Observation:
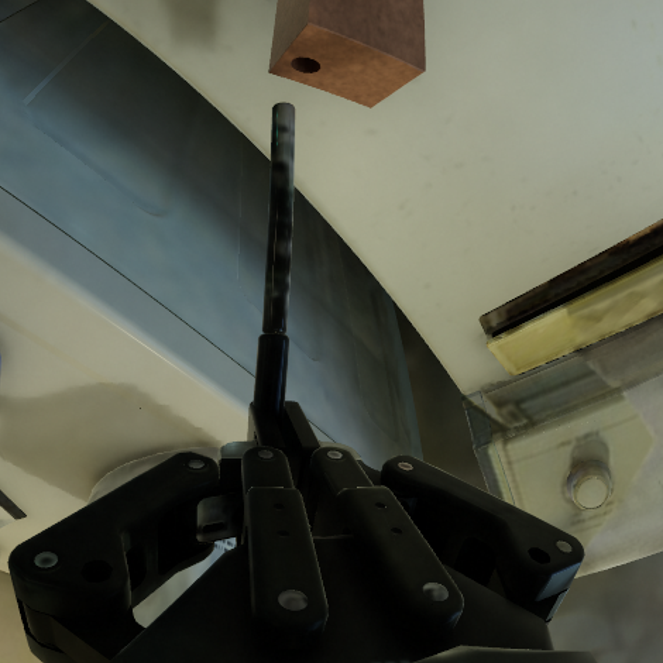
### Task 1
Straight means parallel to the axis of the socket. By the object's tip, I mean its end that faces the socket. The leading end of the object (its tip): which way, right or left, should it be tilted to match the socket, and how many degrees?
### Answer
Right, 5°
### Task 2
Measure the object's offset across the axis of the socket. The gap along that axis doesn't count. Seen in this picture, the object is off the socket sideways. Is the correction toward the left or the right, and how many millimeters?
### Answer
Toward the right, 6 mm
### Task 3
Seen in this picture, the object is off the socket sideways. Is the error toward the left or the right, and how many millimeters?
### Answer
Toward the left, 6 mm
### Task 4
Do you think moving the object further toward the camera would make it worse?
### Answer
No
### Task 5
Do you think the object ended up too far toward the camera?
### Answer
No
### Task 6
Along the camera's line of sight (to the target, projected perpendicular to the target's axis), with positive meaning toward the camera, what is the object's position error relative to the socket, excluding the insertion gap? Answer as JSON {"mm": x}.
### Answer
{"mm": -3}
